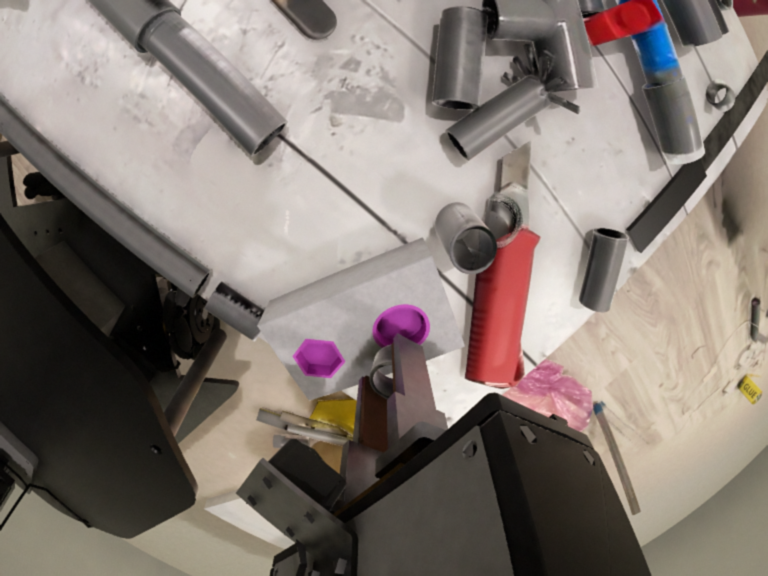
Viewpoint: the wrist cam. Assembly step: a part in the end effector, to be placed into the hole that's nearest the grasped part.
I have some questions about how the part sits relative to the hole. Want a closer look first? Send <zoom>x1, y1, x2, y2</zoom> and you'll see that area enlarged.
<zoom>330, 280, 470, 420</zoom>
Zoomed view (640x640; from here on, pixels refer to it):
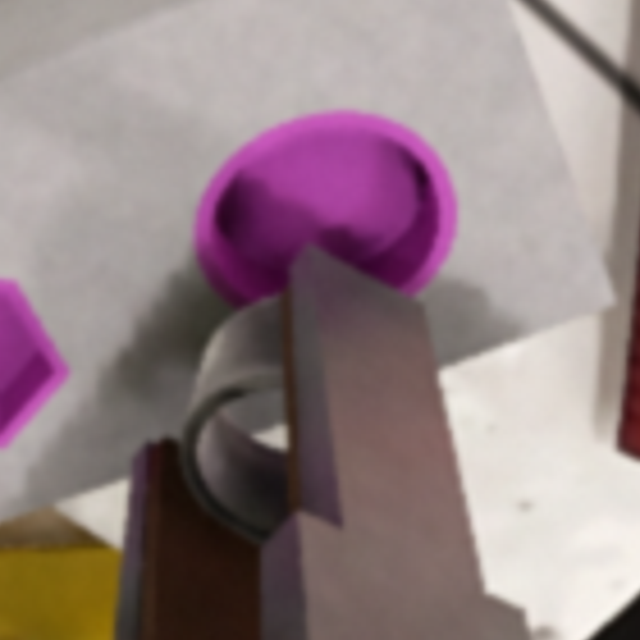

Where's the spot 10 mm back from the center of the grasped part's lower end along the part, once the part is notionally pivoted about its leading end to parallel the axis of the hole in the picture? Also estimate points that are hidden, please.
(312, 430)

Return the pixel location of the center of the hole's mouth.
(324, 224)

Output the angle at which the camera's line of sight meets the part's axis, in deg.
34.7

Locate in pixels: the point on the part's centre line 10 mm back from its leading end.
(294, 426)

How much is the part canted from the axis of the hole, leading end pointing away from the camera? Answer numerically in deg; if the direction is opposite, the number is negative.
5.1

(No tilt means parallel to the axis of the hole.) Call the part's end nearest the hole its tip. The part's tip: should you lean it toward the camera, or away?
toward

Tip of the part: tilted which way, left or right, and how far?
11.6° to the right

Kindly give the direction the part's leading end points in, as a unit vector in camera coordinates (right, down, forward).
[0.16, -0.37, 0.91]

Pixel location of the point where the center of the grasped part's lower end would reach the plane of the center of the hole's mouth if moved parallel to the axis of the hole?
(298, 320)

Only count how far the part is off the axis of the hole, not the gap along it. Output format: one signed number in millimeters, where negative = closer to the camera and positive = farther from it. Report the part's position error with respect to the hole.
14.0

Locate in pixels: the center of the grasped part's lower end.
(305, 379)

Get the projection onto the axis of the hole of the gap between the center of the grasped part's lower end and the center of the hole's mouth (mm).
12.6
